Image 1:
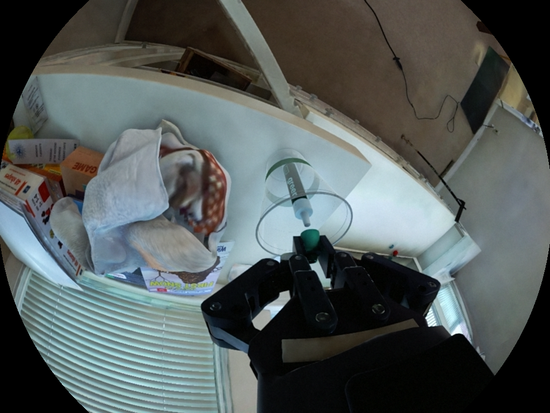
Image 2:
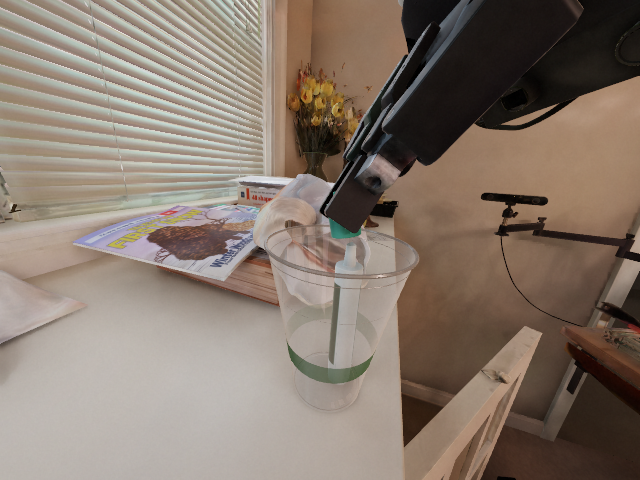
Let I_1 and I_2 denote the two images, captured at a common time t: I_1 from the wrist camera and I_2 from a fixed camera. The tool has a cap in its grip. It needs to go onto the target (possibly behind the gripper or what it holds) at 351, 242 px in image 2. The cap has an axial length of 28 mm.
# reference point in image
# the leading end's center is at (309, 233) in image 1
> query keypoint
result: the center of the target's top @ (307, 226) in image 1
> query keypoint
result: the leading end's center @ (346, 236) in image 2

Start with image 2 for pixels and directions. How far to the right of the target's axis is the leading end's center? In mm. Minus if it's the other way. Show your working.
Leading end at (346, 236), target at (351, 242)
Gap along the axis ≈ 4.6 mm
Pushed straight on, it lands at (345, 243)
Its miss has a component of 6.1 px to the left
Scale that way ≈ 1.6 px/mm
Offset = 6.1 / 1.6 = 3.8 mm
Final answer: -3.8
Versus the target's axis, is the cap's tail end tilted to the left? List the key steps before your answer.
Leading end at (346, 236)
10 mm back along its center line: (344, 220)
If it were straight, that would be at (348, 220)
The difference has a component of 3.5 px to the left
At about 1.65 px/mm, that's 3.5 / 1.65 = 2.1 mm
Its tail end leans asin(2.1 / 10) = 12° that way, so its leading end points to the right
Final answer: yes
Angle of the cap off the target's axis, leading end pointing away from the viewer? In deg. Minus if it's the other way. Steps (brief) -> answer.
If it were straight, the cap would be seen about 74° from end-on
It's seen about 80° from end-on
Its tail end leans 80 - 74 = 6° away from the viewer, so its leading end points toward the viewer
Final answer: -6
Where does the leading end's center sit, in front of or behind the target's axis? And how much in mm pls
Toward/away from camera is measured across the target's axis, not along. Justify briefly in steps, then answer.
Image 2: leading end at (346, 236), target at (351, 242)
Image 1: leading end at (309, 233), target at (307, 226)
Let g be the gap along the axis, d the offset away from image 2's camera, and s the offset to the right in image 2
s ≈ -3.8 mm
In image 2 it looks 3.7 mm out along the axis: 0.95 g + 0.3 d = 3.7
In image 1 it looks -0.3 mm across the axis (right is positive): -0.82 d + 0.58 s = -0.3
Solving: g = 4.6 mm, d = -2.3 mm
Final answer: 2.3 mm in front
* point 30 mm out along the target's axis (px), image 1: (316, 254)
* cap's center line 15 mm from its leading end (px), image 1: (310, 248)
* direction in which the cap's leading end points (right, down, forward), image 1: [0.03, -0.81, 0.58]
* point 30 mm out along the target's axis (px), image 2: (357, 194)
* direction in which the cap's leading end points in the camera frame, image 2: [0.13, 0.98, 0.17]
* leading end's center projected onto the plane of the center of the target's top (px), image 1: (308, 229)
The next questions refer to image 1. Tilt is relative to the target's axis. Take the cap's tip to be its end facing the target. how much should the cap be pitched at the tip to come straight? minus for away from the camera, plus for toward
-7°
